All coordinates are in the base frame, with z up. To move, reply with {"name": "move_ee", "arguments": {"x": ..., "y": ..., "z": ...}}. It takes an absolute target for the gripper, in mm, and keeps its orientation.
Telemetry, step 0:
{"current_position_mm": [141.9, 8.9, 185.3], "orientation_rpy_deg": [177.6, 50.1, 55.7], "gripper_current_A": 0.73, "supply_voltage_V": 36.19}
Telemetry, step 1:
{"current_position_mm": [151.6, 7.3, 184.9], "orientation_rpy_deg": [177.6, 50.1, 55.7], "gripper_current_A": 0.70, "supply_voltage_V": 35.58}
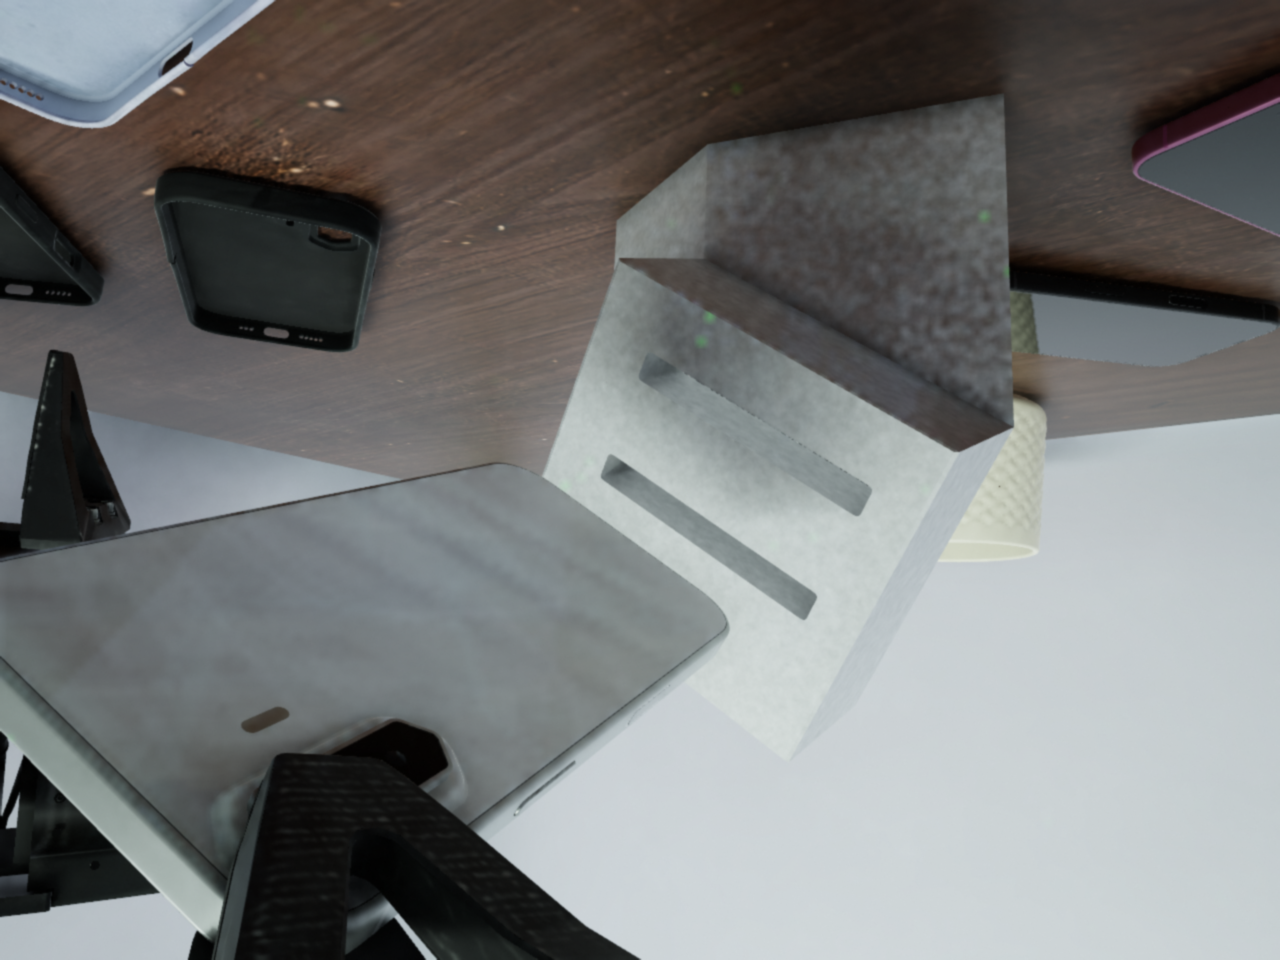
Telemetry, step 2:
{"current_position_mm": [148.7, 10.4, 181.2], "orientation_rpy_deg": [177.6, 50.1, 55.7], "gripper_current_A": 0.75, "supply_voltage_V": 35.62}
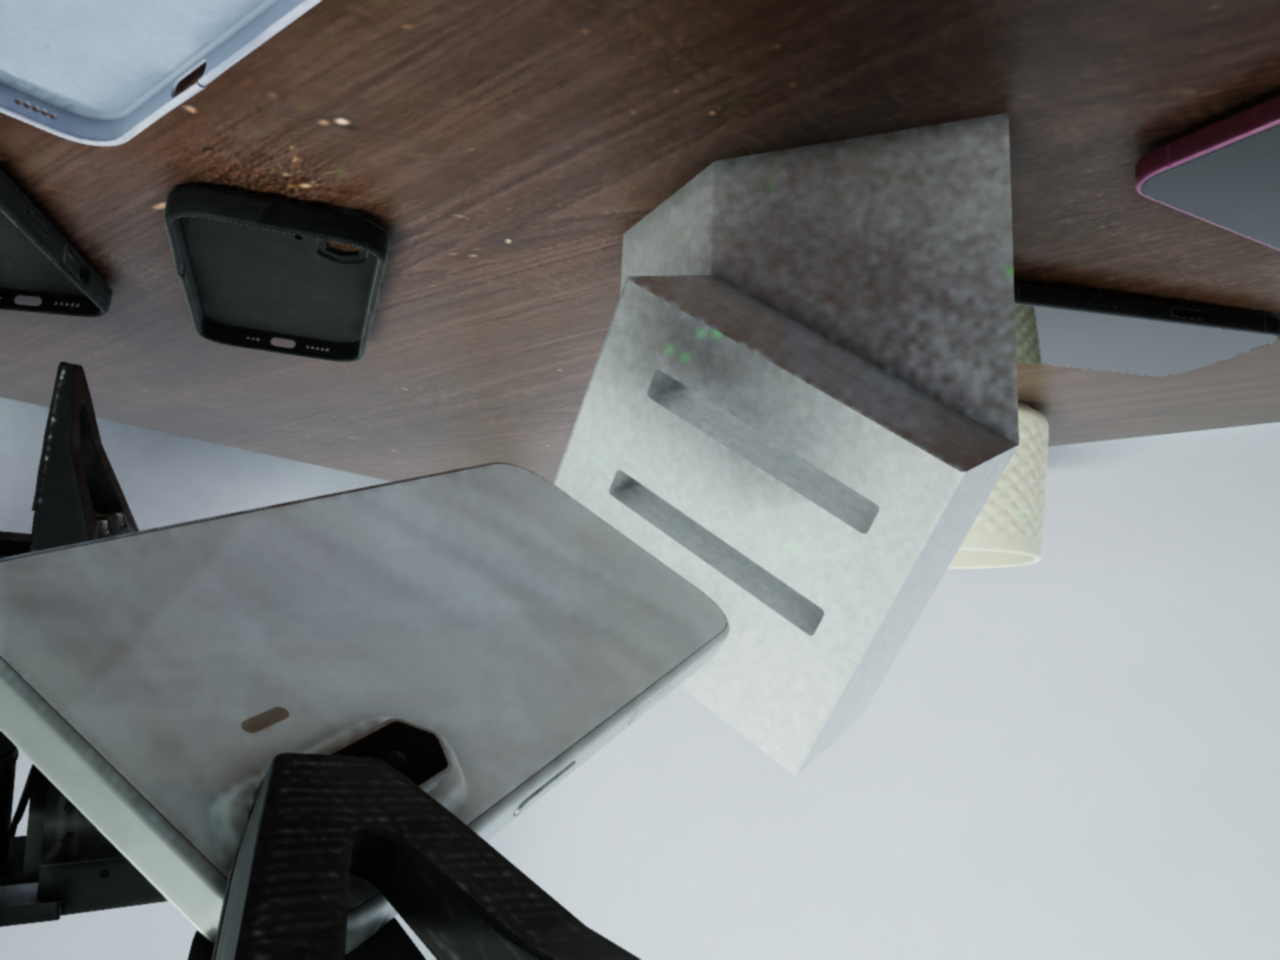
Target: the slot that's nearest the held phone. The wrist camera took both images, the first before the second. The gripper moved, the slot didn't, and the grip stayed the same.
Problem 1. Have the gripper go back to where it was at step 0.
{"name": "move_ee", "arguments": {"x": 141.9, "y": 8.9, "z": 185.3}}

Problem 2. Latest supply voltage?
35.62 V

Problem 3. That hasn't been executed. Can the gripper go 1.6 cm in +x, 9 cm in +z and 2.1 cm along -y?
{"name": "move_ee", "arguments": {"x": 164.7, "y": -10.6, "z": 271.2}}
